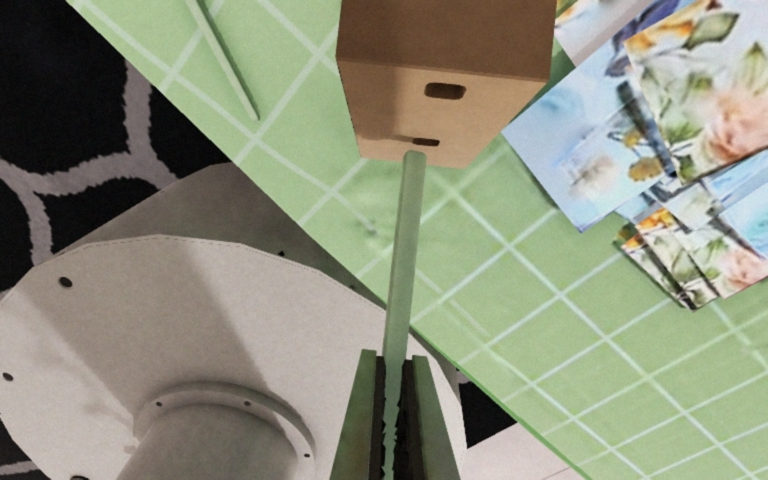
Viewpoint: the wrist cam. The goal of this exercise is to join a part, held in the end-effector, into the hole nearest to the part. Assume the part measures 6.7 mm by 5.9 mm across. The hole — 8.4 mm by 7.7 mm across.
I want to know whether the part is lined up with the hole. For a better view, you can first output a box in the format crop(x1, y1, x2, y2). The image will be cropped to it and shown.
crop(310, 110, 480, 280)
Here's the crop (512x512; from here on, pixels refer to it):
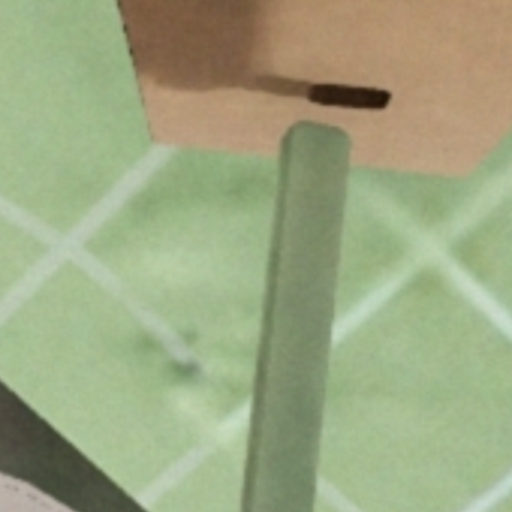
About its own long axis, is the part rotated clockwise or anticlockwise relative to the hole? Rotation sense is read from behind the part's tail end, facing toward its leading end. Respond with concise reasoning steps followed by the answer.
Across its leading end, its midline runs from [284, 126] to [347, 139]
Matched to the hole, that would run from [283, 129] to [348, 136]
So it's rolled about 12° clockwise
Answer: Clockwise
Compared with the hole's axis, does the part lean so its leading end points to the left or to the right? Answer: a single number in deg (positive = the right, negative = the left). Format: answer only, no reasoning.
0
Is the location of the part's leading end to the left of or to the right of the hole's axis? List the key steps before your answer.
Leading end at [316, 132], hole at [348, 97]
Gap along the axis ≈ 4.4 mm
Pushed straight in, it lands at [320, 89]
Its miss has a component of 28.4 px to the left
Scale that way ≈ 9.84 px/mm
Offset = 28.4 / 9.84 = 2.9 mm
Answer: Left
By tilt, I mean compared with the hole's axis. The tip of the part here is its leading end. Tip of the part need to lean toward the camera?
Yes
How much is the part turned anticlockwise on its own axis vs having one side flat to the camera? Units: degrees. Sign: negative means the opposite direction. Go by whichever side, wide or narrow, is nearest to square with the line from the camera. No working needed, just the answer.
-15
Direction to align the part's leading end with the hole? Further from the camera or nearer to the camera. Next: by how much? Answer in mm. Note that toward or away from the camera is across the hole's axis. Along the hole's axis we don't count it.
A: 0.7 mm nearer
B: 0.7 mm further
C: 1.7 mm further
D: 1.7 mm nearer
C
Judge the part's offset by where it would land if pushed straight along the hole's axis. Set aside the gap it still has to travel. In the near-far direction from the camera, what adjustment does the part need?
Move it farther from the camera.
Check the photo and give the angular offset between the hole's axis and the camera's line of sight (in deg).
74
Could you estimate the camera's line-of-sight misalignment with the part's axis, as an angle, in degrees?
65
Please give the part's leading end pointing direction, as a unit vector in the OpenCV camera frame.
[0.11, -0.97, 0.22]
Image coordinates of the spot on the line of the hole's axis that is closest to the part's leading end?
[343, 139]
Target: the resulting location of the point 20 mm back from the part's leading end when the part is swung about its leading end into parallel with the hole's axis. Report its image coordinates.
[295, 329]
